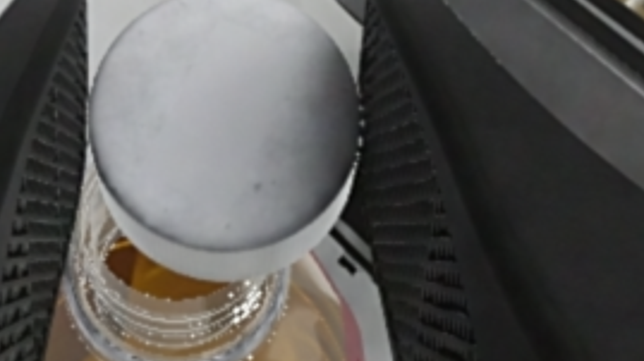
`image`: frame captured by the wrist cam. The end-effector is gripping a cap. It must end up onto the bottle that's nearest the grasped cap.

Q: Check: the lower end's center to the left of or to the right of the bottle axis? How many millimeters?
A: 5 mm right
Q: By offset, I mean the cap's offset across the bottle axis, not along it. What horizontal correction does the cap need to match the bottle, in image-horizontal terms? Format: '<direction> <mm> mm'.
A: left 5 mm
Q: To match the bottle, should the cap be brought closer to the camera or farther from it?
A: Closer
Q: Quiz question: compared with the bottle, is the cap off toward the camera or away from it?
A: Away from it
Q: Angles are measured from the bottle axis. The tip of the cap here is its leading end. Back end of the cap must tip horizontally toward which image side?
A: Right
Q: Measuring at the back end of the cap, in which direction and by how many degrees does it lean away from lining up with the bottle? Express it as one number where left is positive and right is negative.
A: +3°
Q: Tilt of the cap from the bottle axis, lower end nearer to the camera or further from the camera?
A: Further
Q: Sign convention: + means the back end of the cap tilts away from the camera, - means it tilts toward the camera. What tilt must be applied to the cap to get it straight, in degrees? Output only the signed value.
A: +9
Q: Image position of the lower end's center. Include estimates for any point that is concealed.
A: (224, 147)
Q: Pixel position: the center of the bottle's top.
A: (175, 212)
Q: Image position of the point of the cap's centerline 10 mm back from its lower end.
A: (223, 115)
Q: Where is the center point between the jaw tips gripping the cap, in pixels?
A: (225, 39)
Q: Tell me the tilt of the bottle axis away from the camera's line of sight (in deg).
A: 26
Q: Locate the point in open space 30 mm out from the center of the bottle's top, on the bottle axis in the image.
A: (179, 78)
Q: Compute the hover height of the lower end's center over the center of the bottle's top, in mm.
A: 12
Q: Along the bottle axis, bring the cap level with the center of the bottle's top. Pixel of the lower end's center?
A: (220, 197)
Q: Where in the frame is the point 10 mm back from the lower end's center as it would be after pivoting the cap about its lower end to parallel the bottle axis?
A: (228, 101)
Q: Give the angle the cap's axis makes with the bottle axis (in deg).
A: 10
